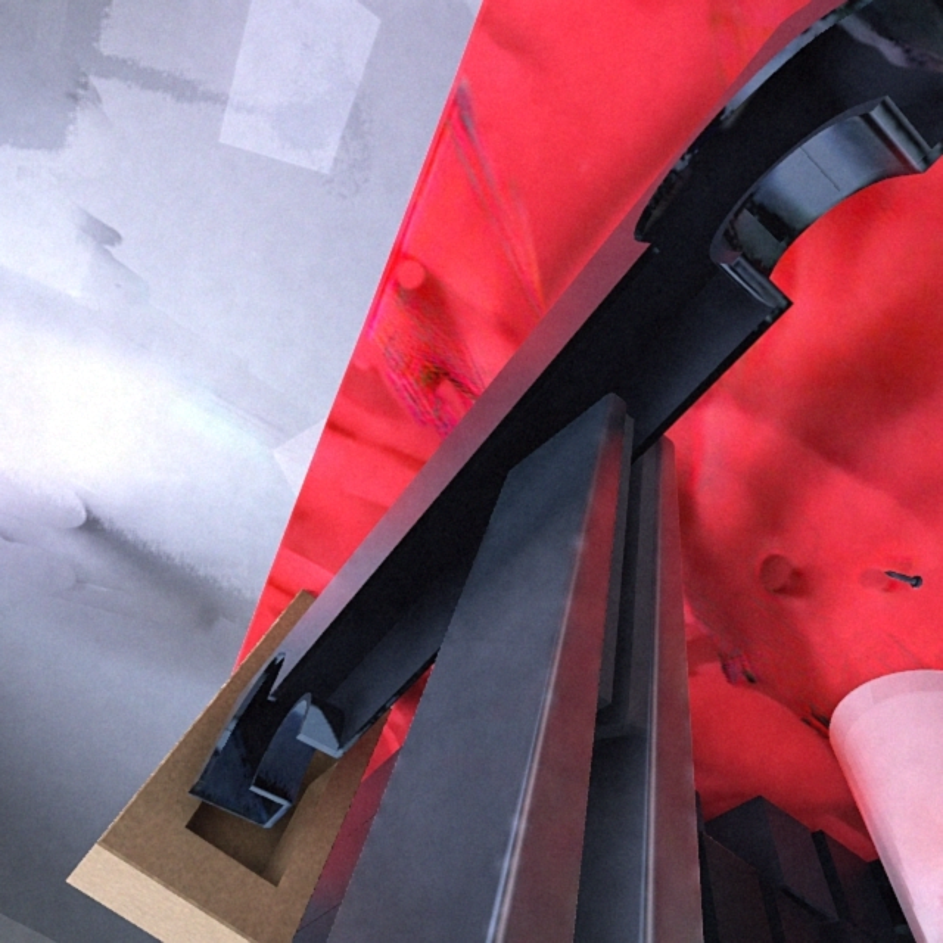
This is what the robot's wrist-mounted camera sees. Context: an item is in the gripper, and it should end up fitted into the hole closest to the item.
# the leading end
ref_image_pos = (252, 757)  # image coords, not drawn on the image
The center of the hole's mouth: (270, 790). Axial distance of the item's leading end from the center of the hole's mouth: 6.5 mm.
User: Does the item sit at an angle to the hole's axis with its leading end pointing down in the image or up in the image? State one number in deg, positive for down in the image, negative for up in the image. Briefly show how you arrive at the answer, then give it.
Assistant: Leading end at (252, 757)
50 mm back along its center line: (348, 649)
If it were straight, that would be at (338, 672)
The difference has a component of 26.7 px up in the image
At about 3.84 px/mm, that's 26.7 / 3.84 = 7.0 mm
Its back end leans asin(7.0 / 50) = 8° that way, so its leading end points down in the image
Answer: 8
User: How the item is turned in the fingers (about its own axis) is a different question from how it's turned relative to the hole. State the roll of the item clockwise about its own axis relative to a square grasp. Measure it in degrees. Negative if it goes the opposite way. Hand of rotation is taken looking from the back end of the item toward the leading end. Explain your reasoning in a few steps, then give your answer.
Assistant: Across its leading end, its midline runs from (215, 740) to (288, 774)
Square in the fingers, that would run from (214, 740) to (288, 774)
So it's rolled about 1° clockwise
Answer: 1
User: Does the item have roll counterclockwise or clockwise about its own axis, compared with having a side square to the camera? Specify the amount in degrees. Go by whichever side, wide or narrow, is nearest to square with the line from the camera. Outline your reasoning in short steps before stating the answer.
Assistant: Across its leading end, its midline runs from (215, 740) to (288, 774)
Square to the camera, that would run from (222, 729) to (281, 786)
So it's rolled about 18° counterclockwise
Answer: 18° counterclockwise
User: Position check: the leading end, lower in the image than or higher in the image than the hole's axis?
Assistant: higher
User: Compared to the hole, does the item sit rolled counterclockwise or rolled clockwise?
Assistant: counterclockwise
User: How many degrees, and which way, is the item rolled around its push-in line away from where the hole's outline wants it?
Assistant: 8° counterclockwise.
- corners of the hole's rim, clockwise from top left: (265, 709), (338, 760), (277, 887), (184, 827)
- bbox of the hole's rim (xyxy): [184, 709, 338, 887]
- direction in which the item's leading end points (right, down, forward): [-0.61, 0.71, 0.35]
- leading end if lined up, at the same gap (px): (280, 781)
